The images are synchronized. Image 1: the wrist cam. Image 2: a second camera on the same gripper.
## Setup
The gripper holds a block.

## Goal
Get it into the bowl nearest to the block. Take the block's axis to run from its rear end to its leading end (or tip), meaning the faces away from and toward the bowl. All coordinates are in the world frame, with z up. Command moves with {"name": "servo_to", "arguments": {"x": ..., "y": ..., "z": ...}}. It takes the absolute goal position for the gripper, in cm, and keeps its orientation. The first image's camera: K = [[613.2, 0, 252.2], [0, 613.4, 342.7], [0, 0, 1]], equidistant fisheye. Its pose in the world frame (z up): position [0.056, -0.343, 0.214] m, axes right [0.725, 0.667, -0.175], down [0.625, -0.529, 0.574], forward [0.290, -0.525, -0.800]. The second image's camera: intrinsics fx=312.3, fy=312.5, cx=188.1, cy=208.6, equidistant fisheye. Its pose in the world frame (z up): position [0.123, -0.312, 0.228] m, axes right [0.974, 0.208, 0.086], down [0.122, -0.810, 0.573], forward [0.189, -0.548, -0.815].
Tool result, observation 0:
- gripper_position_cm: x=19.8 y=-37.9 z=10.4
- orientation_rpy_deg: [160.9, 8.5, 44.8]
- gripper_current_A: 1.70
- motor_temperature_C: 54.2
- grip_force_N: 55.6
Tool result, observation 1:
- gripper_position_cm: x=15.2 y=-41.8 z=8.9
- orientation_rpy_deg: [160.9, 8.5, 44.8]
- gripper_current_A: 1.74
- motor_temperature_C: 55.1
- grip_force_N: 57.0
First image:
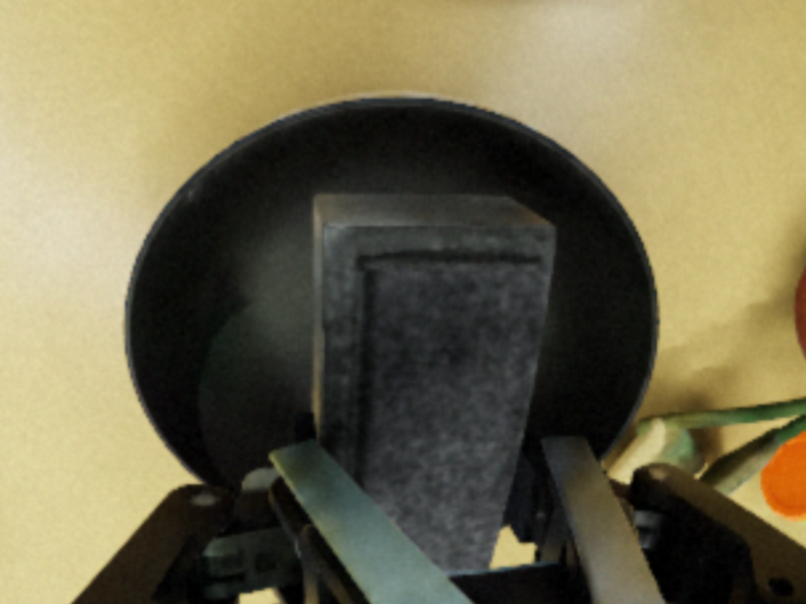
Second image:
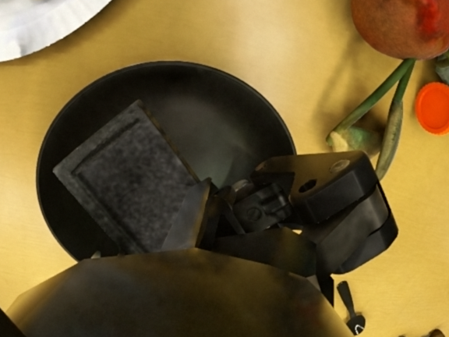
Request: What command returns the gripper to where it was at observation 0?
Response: {"name": "servo_to", "arguments": {"x": 19.8, "y": -37.9, "z": 10.4}}
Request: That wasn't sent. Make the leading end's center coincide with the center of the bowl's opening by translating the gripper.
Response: {"name": "servo_to", "arguments": {"x": 15.1, "y": -42.0, "z": 7.3}}
